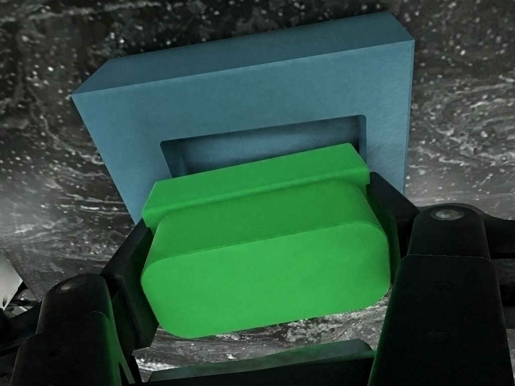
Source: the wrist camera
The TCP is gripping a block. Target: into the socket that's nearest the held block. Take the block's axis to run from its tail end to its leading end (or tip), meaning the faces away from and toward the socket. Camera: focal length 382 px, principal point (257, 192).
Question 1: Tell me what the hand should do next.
Swing the block's tail end 4.9° left and 9.1° farther from the camera, pivoting on its leading end. Move the block 1.3 mm right and 5.0 mm closer to the camera. Then push it straight in.
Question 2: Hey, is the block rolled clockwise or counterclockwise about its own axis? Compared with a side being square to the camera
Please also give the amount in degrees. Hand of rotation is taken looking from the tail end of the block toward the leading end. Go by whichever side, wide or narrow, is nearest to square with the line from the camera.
7.3° counterclockwise
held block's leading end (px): (260, 204)
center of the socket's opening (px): (266, 173)
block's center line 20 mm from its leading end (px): (263, 239)
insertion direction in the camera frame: [0.06, -0.61, 0.79]
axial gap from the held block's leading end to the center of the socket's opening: 10.9 mm
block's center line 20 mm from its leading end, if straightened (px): (257, 248)
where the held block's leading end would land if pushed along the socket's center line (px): (262, 184)
